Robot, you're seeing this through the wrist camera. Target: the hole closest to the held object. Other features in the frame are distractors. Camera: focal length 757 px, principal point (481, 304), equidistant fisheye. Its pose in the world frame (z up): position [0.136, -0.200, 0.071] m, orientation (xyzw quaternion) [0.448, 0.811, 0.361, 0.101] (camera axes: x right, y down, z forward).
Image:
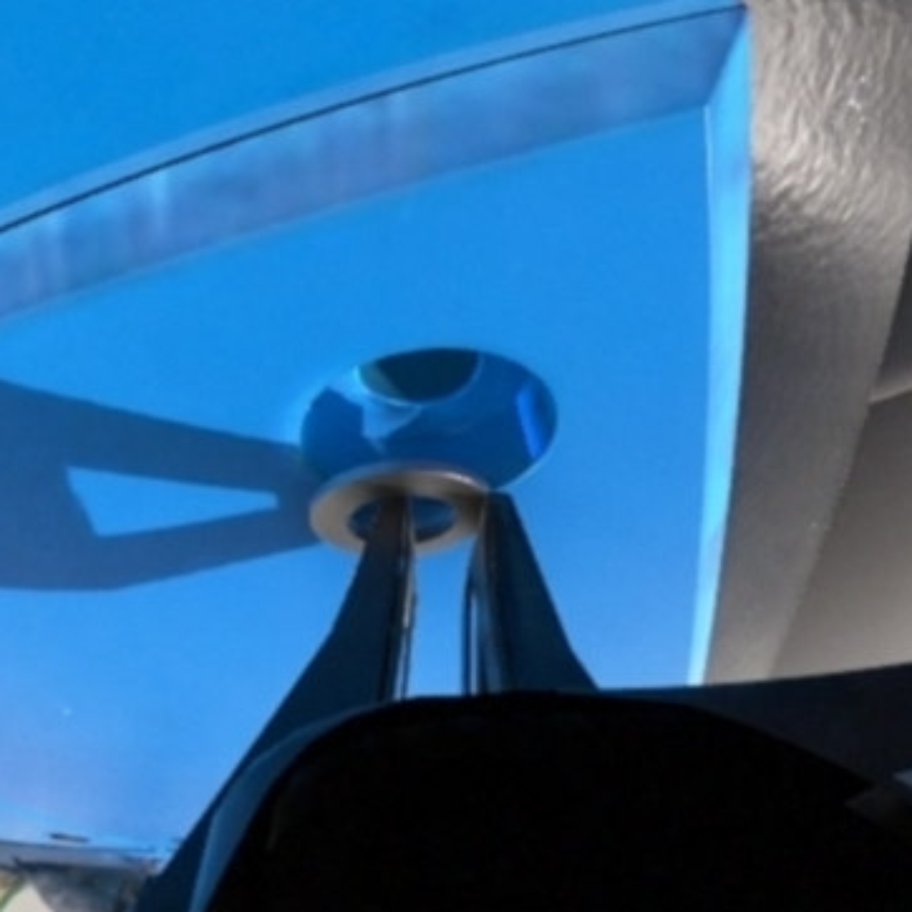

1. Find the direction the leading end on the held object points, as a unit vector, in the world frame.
[-0.06, -0.02, -1.00]
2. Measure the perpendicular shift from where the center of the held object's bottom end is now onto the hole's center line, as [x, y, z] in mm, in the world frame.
[-13.8, -2.7, 0.0]
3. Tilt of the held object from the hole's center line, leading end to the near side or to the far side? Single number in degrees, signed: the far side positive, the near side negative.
-3.4
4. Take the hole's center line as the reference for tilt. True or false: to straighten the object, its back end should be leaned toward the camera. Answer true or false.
true
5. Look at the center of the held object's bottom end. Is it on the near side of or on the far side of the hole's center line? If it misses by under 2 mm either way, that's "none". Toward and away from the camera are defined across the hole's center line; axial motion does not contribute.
far side
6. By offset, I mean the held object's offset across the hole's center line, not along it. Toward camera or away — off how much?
12.8 mm away from the camera.
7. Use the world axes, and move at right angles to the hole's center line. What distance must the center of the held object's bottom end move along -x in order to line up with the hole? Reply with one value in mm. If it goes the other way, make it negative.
13.8
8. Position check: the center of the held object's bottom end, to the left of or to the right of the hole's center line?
left
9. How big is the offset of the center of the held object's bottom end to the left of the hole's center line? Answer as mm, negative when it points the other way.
5.9
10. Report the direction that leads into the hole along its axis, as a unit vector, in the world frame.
[0.00, 0.00, -1.00]
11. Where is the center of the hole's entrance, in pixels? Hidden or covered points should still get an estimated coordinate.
(429, 439)
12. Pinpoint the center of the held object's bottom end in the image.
(400, 506)
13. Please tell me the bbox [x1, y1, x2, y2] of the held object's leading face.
[309, 458, 491, 546]
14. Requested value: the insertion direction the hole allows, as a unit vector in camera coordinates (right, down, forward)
[-0.16, -0.68, 0.72]
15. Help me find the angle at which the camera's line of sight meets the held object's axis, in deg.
61.7°
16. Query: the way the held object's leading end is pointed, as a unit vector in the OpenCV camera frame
[-0.14, -0.72, 0.68]
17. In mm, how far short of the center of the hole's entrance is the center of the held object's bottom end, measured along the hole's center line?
3.7 mm
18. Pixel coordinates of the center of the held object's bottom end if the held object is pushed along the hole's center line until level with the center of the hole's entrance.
(398, 488)
